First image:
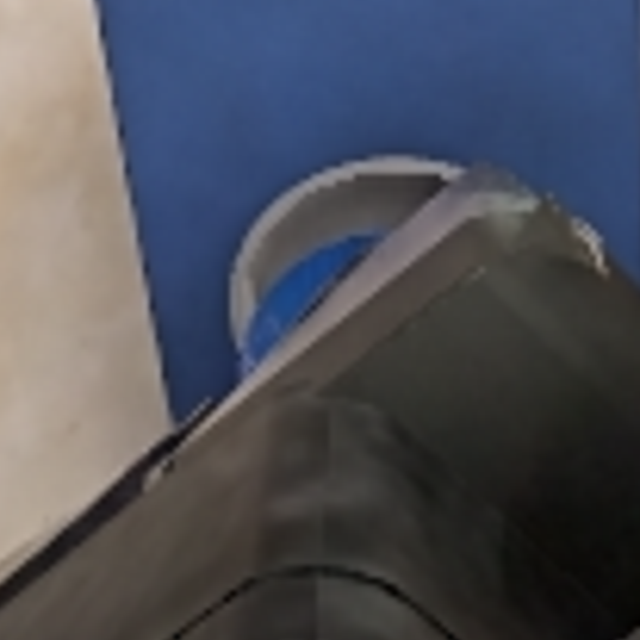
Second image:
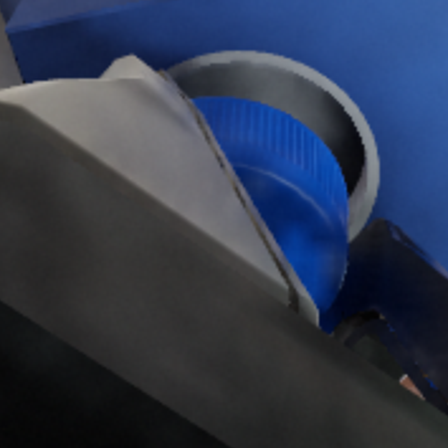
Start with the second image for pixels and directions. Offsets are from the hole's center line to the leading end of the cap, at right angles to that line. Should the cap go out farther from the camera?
No
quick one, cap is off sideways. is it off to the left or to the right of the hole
to the left
